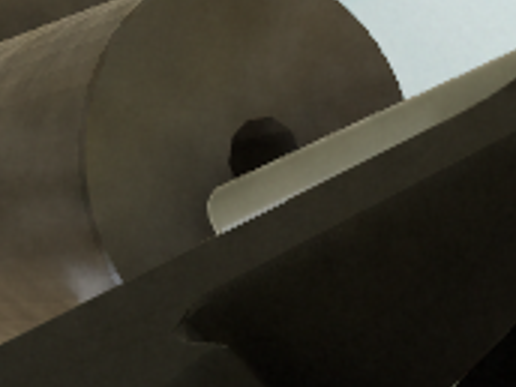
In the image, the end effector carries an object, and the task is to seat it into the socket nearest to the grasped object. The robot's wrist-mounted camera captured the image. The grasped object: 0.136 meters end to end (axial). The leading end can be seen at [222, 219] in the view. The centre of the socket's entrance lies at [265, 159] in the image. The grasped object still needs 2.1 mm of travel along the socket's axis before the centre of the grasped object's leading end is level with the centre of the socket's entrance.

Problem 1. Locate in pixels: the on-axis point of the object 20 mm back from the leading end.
[427, 127]

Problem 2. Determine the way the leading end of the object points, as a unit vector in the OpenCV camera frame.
[-0.86, 0.42, 0.28]

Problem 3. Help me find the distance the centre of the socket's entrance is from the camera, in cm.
12.9 cm

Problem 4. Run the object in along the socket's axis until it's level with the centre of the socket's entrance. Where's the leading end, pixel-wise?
[209, 221]

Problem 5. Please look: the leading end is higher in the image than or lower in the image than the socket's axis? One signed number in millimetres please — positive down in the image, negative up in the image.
5

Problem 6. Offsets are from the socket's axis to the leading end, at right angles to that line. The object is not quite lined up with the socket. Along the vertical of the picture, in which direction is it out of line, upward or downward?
Downward

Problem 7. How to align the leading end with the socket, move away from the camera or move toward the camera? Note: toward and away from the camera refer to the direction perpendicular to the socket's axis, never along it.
away

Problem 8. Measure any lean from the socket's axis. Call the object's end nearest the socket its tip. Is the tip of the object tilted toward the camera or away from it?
toward

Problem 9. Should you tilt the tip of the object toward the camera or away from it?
away

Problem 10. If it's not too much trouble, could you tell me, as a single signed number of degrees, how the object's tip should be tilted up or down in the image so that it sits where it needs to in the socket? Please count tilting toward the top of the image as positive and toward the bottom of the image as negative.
+15°
